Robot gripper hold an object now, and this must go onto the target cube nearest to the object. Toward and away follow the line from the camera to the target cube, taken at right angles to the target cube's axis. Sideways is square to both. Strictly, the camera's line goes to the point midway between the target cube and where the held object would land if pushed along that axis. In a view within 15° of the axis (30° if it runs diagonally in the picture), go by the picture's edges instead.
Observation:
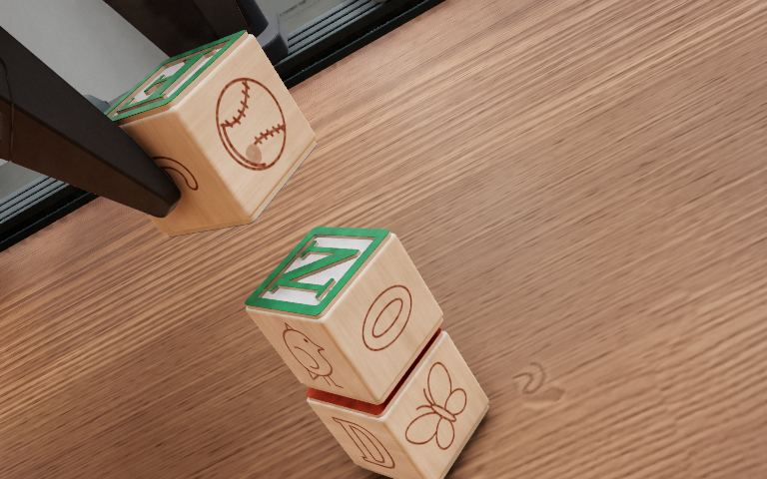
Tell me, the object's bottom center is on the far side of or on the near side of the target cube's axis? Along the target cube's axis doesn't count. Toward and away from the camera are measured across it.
far side

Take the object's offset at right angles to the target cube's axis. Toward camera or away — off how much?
3.3 mm away from the camera.

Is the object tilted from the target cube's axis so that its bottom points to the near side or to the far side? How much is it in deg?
near side, 0.6 deg

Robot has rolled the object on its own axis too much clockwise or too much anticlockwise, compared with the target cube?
anticlockwise

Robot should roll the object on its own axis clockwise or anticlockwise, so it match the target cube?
clockwise

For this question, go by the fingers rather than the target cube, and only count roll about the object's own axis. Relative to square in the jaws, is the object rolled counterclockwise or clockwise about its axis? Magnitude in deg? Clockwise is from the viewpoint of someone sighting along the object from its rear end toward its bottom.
counterclockwise, 12.0 deg
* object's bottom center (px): (242, 190)
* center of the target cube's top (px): (315, 267)
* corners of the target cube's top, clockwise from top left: (314, 225), (391, 228), (317, 316), (241, 304)
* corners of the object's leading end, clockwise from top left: (234, 162), (320, 141), (253, 223), (165, 238)
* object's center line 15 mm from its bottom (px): (205, 136)
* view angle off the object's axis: 70.4 deg
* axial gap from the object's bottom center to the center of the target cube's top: 0.0249 m
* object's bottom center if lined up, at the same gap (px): (259, 185)
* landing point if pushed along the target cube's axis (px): (299, 270)
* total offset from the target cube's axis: 0.0049 m
